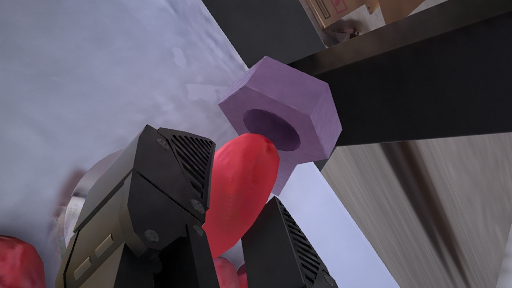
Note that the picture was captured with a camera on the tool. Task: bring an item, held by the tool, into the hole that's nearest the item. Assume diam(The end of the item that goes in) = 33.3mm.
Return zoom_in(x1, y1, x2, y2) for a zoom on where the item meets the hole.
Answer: zoom_in(200, 80, 400, 280)
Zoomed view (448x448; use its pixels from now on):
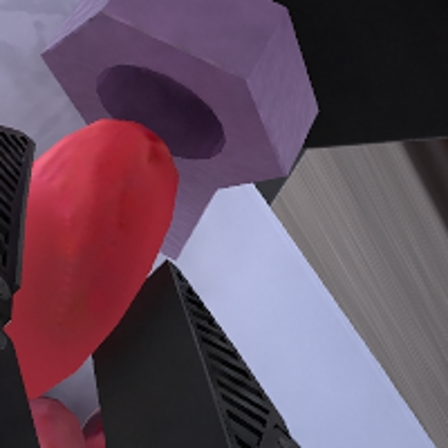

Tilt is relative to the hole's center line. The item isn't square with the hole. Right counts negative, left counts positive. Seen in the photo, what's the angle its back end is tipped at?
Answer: 6°

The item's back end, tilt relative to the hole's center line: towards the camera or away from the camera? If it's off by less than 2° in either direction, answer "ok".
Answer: away

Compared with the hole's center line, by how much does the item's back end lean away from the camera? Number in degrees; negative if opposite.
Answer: 13
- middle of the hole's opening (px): [158, 115]
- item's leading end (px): [150, 134]
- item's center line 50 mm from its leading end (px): [18, 309]
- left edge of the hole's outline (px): [96, 78]
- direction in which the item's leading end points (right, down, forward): [0.59, -0.78, 0.22]
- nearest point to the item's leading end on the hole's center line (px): [148, 133]
